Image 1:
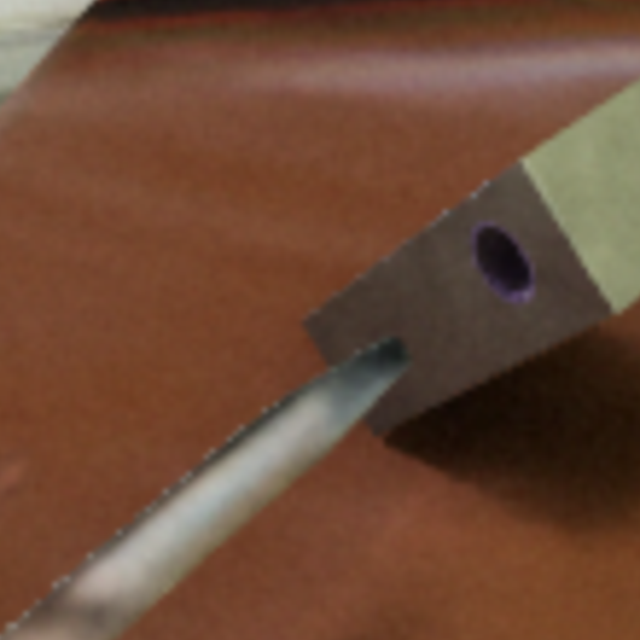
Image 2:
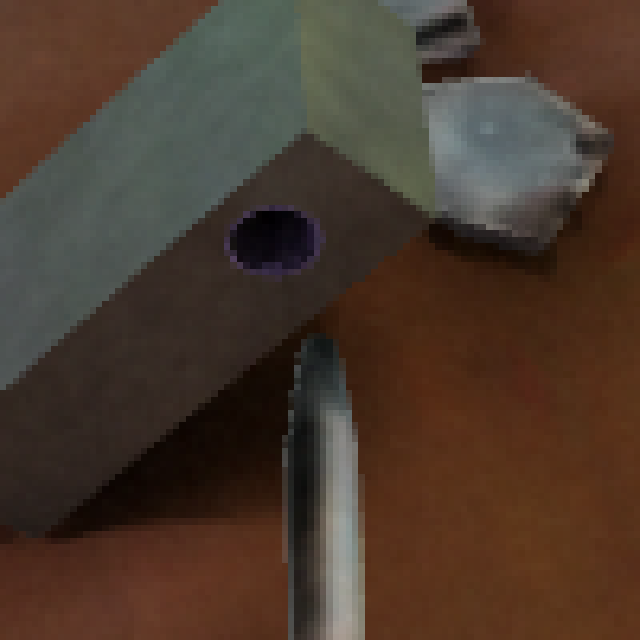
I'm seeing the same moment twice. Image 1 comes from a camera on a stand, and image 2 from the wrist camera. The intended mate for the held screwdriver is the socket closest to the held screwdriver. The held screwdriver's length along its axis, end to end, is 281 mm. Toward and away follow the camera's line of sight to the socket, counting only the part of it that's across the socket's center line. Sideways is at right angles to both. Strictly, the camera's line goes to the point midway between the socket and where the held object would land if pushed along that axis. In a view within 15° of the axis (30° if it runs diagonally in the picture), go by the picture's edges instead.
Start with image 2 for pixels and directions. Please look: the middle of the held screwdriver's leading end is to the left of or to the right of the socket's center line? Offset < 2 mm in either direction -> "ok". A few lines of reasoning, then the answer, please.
Leading end at [318, 346], socket at [274, 241]
Gap along the axis ≈ 17.5 mm
Pushed straight in, it lands at [307, 215]
Its miss has a component of 35.1 px right
Scale that way ≈ 11.08 px/mm
Offset = 35.1 / 11.08 = 3.2 mm
=> right

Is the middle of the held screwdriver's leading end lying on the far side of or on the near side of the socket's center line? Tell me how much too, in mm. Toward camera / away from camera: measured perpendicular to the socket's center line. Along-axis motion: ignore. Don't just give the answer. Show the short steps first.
Image 2: leading end at [318, 346], socket at [274, 241]
Image 1: leading end at [399, 350], socket at [502, 263]
Let g be the gap along the axis, d the offset away from image 2's camera, and s the offset to the right in image 2
s ≈ 3.2 mm
In image 2 it looks 9.4 mm out along the axis: 0.67 g + 0.75 d - 0.01 s = 9.4
In image 1 it looks 0.3 mm across the axis (down is positive): 0.68 d + 0.73 s = 0.3
Solving: g = 17.4 mm, d = -3.0 mm
=> 3.0 mm to the near side
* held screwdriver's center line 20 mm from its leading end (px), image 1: [240, 488]
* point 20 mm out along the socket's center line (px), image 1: [361, 376]
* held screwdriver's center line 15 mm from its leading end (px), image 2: [326, 476]
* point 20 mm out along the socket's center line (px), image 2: [284, 394]
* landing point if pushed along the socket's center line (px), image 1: [523, 251]

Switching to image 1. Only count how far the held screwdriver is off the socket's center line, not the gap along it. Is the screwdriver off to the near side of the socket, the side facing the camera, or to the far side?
near
